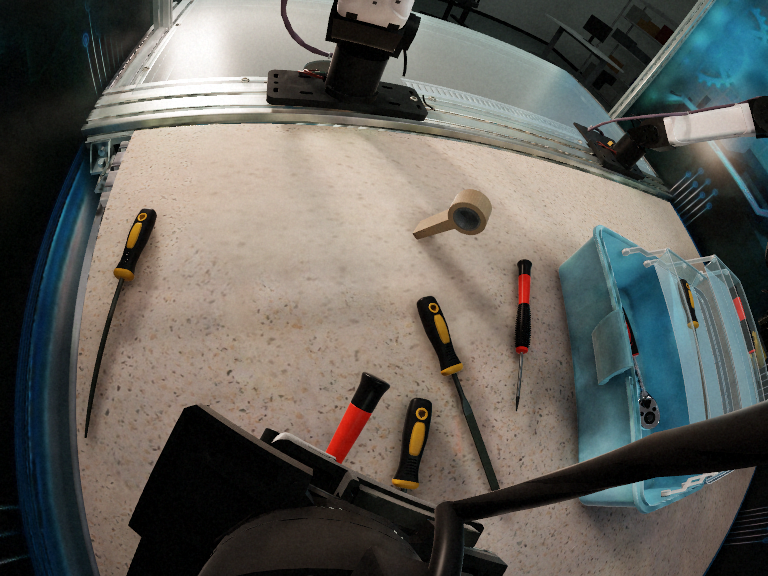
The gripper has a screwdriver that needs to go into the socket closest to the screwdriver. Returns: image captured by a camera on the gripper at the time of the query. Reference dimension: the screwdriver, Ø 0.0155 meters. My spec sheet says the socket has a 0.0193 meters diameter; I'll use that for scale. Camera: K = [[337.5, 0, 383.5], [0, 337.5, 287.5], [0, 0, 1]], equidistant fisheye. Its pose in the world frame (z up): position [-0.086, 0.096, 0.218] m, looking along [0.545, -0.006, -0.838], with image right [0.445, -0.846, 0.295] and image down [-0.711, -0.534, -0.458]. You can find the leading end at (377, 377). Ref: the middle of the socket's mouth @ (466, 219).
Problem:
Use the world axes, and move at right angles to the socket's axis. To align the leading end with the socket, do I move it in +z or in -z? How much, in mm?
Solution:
-z, 10.8 mm
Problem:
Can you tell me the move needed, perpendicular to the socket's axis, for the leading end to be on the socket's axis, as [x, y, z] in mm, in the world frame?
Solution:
[0.0, -5.3, -10.8]
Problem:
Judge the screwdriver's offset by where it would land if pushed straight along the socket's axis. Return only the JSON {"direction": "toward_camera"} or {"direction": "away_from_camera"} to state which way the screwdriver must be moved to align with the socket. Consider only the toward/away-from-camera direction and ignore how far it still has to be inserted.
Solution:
{"direction": "away_from_camera"}
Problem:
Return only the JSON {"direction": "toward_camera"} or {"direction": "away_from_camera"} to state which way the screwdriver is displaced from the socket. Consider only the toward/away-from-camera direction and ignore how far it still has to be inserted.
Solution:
{"direction": "toward_camera"}
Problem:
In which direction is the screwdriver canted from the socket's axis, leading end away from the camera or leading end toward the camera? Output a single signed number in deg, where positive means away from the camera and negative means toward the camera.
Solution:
-22.5
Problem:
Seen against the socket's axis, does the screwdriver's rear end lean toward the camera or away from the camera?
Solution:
Away
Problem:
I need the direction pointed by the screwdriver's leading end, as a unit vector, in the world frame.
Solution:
[0.92, 0.07, 0.38]
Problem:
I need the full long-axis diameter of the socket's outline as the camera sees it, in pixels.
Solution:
25 px
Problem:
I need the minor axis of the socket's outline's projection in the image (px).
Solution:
19 px
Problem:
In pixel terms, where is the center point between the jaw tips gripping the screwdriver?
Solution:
(313, 492)
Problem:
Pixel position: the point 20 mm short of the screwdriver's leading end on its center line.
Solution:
(358, 412)
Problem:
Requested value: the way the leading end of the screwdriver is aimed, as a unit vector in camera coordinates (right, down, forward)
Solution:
[0.46, -0.87, 0.19]
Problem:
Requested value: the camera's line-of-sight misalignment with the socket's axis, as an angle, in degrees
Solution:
39.9°
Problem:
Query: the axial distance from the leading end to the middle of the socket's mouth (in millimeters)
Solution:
146.9 mm
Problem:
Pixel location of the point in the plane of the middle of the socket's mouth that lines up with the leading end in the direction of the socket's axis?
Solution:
(467, 206)
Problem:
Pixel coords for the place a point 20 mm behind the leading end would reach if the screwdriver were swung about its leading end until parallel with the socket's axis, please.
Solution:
(358, 411)
